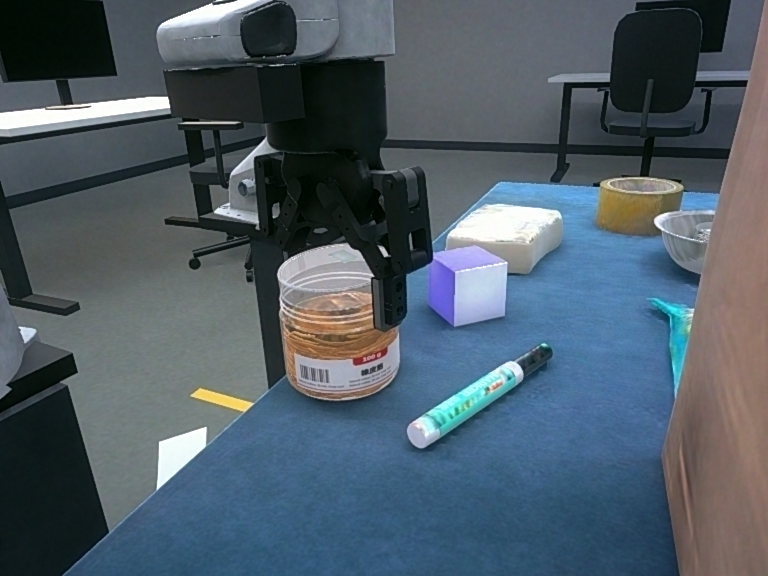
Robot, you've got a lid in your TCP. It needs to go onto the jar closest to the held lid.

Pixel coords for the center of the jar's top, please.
(337, 292)
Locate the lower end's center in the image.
(340, 283)
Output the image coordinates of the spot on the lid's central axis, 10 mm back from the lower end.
(338, 270)
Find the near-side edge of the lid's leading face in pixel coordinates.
(342, 310)
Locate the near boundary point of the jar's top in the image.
(339, 316)
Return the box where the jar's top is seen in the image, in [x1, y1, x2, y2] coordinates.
[279, 271, 395, 316]
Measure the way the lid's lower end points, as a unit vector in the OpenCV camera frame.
[0.09, 0.90, 0.42]
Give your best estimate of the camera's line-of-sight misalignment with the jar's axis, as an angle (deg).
67°
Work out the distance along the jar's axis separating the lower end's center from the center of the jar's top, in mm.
5 mm
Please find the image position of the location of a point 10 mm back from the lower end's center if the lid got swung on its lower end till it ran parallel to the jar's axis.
(339, 270)
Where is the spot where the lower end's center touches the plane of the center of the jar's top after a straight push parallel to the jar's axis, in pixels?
(341, 290)
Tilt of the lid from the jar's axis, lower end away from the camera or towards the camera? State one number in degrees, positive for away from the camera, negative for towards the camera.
2
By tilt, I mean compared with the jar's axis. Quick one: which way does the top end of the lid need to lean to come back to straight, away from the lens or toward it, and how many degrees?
Away from the lens, 2°
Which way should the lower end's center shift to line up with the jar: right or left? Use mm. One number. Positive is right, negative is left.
-2
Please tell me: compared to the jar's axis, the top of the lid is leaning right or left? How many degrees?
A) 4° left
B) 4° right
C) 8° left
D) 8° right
A
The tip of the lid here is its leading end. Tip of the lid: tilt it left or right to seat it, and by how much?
Left by 4°
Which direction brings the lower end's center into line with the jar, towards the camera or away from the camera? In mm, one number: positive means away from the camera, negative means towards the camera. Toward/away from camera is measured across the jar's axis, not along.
-2
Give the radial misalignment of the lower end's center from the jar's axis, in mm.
3 mm
